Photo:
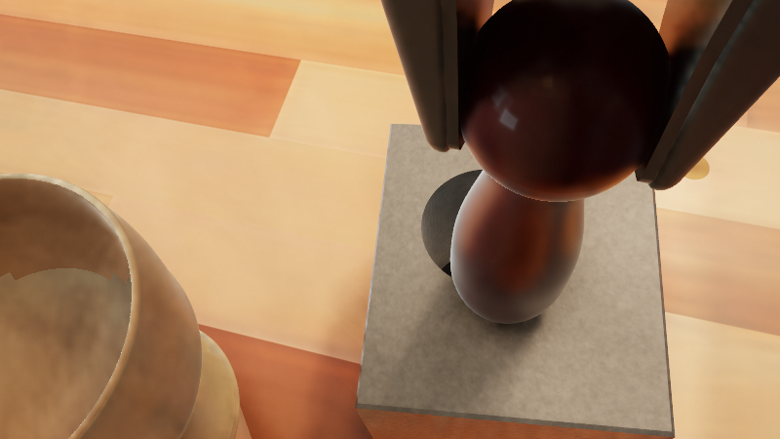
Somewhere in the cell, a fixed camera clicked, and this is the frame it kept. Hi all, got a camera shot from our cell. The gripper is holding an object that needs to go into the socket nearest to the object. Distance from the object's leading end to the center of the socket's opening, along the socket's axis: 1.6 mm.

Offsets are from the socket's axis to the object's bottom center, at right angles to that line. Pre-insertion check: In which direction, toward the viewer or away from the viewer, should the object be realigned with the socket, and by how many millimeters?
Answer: Away from the viewer, 10.3 mm
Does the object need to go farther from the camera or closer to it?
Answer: Farther from the camera, by 10.3 mm.
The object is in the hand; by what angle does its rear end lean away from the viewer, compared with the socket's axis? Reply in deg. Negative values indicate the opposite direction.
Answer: -9
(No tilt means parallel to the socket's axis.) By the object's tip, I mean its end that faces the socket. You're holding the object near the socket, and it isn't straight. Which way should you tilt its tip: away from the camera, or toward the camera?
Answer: toward
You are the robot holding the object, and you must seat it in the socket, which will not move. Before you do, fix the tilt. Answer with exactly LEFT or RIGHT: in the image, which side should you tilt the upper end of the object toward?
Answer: LEFT
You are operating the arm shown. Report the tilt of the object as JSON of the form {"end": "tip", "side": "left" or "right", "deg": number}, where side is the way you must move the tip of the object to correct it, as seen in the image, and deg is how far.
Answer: {"end": "tip", "side": "right", "deg": 2}
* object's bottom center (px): (504, 276)
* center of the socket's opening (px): (487, 225)
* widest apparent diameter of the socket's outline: 134 px
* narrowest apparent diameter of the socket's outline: 117 px
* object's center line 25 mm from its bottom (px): (518, 232)
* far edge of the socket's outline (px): (493, 169)
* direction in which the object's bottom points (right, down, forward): [0.10, 0.32, 0.94]
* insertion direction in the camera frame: [0.10, 0.46, 0.88]
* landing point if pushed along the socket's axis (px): (504, 279)
